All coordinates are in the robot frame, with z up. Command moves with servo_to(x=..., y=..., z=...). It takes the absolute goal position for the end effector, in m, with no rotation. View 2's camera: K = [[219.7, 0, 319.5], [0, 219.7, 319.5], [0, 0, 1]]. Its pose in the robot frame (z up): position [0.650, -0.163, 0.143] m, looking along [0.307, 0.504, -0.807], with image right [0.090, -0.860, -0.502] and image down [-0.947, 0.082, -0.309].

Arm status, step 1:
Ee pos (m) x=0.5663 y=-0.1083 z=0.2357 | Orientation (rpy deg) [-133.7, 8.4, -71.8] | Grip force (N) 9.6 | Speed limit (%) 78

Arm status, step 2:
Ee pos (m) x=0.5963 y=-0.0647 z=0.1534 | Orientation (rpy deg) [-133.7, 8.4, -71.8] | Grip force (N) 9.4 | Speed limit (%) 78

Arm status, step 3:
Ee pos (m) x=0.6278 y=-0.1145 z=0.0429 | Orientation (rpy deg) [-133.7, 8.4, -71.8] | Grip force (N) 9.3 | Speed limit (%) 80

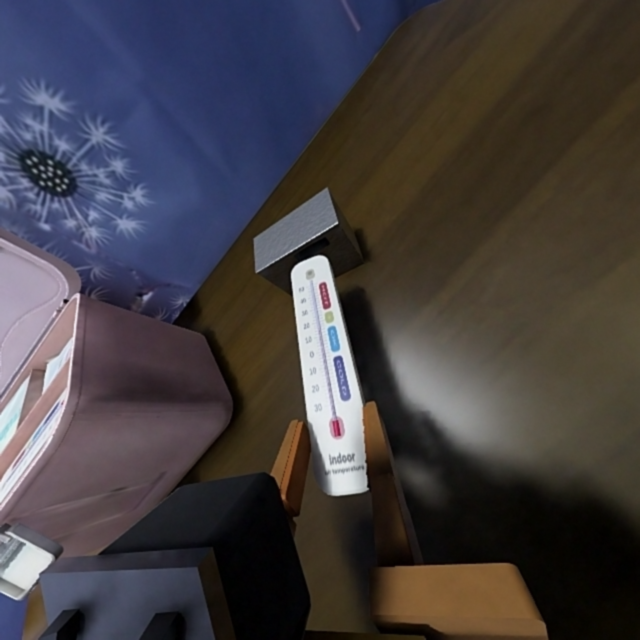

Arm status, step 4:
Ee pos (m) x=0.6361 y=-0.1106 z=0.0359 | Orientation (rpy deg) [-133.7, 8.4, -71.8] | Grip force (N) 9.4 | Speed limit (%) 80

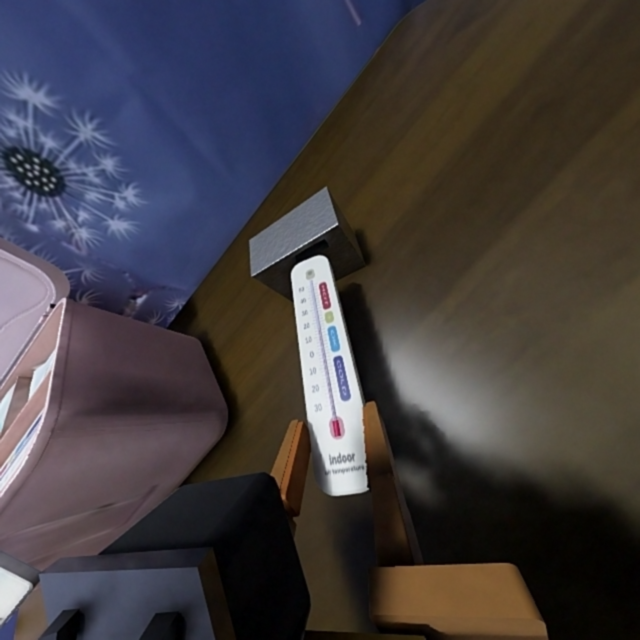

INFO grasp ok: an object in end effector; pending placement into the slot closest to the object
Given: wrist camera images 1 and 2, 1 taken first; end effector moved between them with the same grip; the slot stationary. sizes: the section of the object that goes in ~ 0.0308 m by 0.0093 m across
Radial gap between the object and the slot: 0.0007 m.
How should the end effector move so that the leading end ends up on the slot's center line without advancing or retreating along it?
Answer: servo_to(x=0.6366, y=-0.1121, z=0.0350)
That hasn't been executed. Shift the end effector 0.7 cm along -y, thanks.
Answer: servo_to(x=0.6361, y=-0.1176, z=0.0359)
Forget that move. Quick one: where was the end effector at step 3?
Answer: x=0.6278 y=-0.1145 z=0.0429
